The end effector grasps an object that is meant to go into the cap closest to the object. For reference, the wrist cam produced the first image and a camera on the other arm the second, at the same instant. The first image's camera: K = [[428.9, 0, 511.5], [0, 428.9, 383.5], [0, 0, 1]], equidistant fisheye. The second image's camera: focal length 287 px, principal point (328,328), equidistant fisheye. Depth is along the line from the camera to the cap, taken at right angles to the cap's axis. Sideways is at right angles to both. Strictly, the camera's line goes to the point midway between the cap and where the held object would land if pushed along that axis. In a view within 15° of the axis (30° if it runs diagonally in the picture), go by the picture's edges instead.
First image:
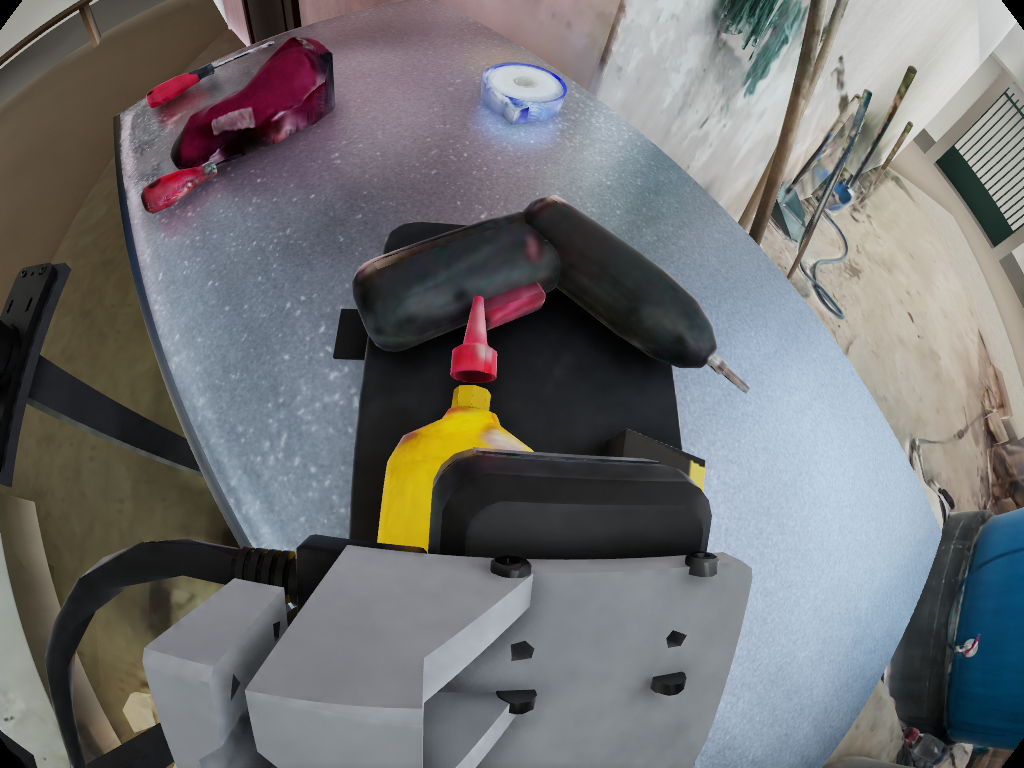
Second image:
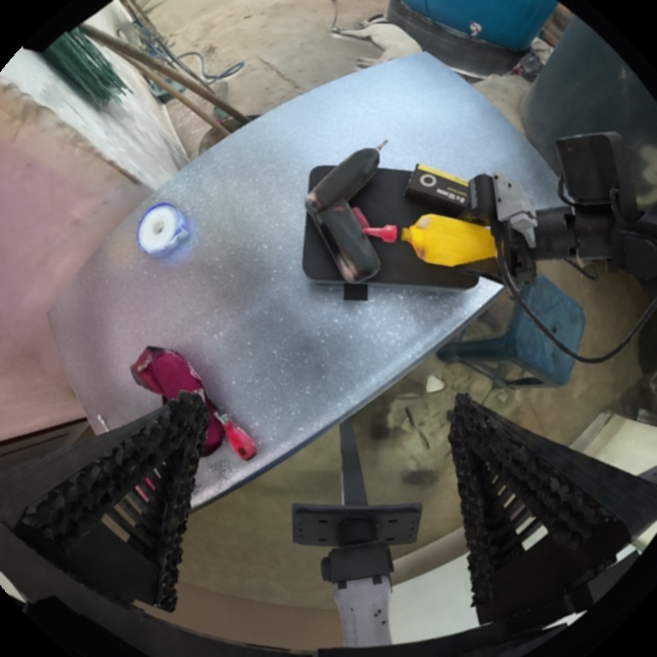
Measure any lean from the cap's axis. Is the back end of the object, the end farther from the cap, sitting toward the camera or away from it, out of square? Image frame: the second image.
Toward the camera

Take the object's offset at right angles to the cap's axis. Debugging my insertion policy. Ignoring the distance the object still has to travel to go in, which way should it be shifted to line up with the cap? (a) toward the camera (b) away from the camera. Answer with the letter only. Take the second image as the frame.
b

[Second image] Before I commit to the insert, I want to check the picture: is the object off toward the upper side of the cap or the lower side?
It's off toward the upper side in the picture.
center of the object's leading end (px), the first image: (472,392)
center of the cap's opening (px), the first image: (473,376)
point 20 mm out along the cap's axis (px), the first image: (469,421)
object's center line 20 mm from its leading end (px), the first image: (466,438)
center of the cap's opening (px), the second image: (394,234)
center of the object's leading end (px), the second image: (402,233)
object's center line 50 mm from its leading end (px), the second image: (442,240)
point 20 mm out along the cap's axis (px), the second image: (409,236)
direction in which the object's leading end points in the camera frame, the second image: [-0.99, -0.13, 0.07]
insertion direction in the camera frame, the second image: [-0.99, -0.09, -0.05]
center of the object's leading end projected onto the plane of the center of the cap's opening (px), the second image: (395,232)
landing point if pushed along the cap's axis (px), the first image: (474,372)
